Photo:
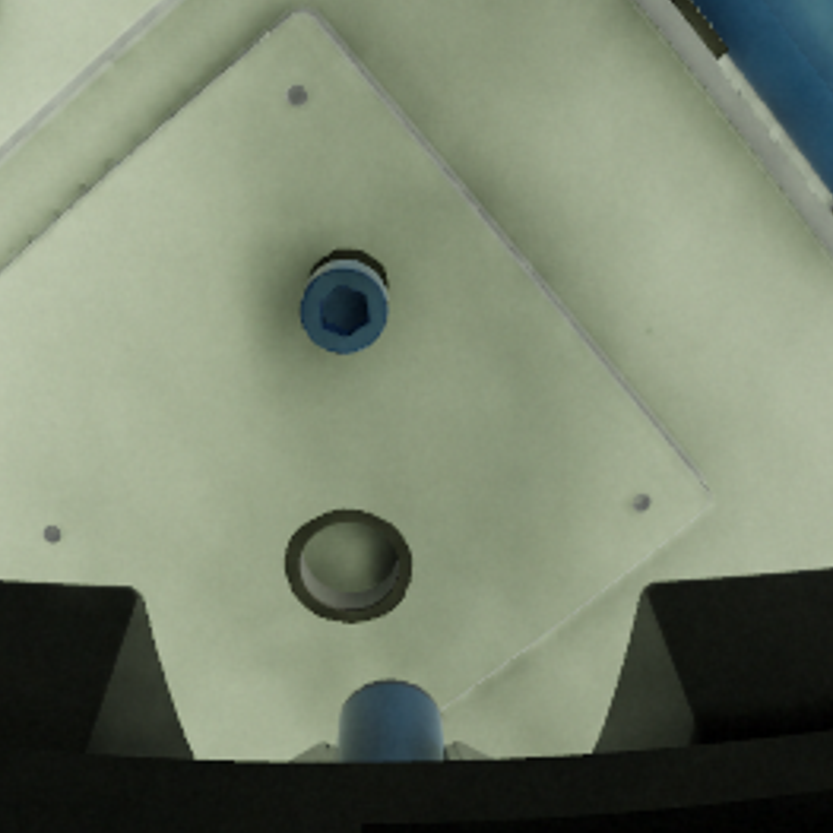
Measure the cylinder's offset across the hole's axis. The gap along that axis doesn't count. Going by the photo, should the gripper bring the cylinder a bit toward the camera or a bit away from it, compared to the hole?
A bit toward the camera, 16.6 mm.
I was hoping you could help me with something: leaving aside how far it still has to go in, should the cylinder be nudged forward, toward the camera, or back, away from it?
forward
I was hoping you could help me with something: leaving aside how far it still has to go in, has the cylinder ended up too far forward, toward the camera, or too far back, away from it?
back
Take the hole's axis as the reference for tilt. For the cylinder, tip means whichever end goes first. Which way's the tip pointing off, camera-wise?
Away from the camera.
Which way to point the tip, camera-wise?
Toward the camera.
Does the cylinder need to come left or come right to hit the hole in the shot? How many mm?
Left, 7.2 mm
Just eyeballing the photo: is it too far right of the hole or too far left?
It's too far right.
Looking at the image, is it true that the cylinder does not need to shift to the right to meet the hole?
Yes
